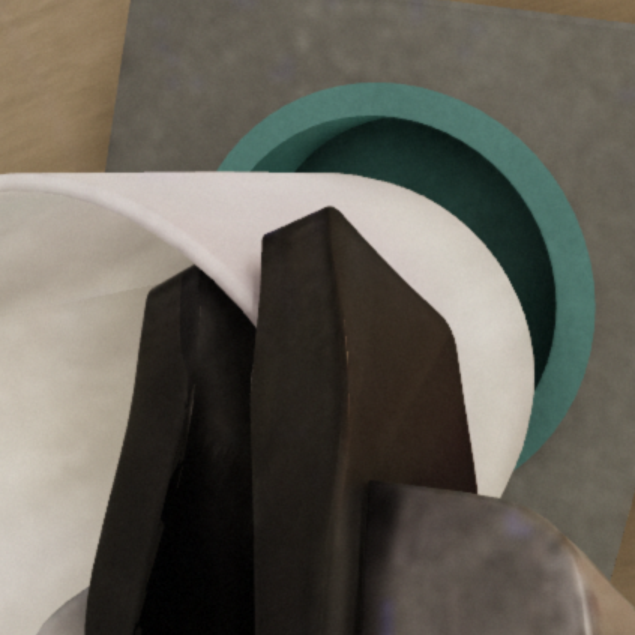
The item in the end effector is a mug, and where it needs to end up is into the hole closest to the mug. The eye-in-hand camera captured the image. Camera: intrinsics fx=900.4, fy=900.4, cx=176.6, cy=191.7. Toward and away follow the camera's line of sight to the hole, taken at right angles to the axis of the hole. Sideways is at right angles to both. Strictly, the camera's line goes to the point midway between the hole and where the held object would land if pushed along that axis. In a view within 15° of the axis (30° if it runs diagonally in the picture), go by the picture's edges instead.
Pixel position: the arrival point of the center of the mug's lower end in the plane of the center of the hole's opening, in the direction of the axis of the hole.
(372, 340)
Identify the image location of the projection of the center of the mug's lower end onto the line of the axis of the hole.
(334, 311)
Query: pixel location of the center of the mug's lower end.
(343, 358)
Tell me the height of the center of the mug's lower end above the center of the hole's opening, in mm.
14.8
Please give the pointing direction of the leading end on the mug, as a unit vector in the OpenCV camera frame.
[0.53, -0.07, 0.85]
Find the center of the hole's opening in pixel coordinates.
(364, 297)
